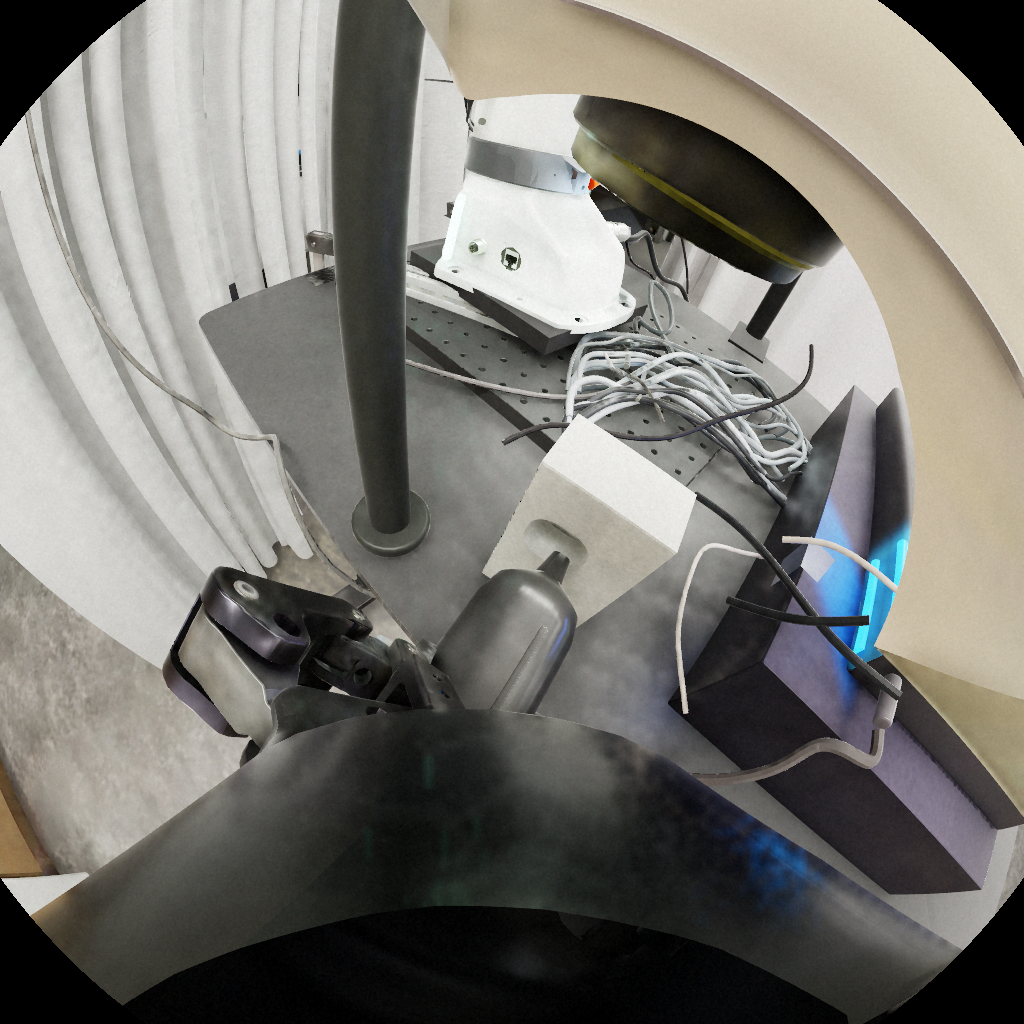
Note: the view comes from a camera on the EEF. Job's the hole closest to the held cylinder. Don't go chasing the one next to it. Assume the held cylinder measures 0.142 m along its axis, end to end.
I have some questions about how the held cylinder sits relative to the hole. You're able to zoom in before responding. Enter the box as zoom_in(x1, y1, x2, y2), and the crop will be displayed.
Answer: zoom_in(400, 490, 680, 770)
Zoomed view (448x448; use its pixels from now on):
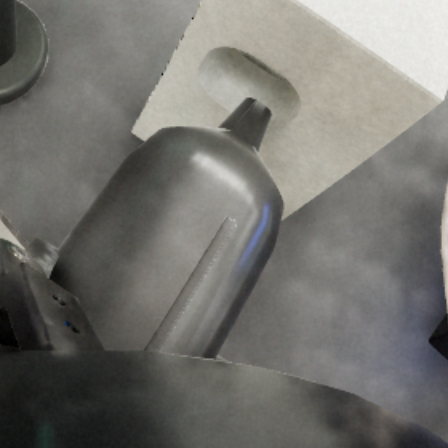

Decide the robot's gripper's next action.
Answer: Move the held cylinder 5 mm left and 2 mm to the far side. Then push it straight in.

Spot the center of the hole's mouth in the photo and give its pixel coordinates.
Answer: (247, 90)

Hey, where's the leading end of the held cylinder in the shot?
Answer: (256, 109)

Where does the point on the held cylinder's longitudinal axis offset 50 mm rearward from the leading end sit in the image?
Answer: (168, 251)

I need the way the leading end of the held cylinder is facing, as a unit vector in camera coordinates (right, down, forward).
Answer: [0.50, -0.67, 0.55]

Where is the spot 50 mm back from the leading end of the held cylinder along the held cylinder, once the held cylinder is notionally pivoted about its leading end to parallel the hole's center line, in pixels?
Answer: (169, 250)
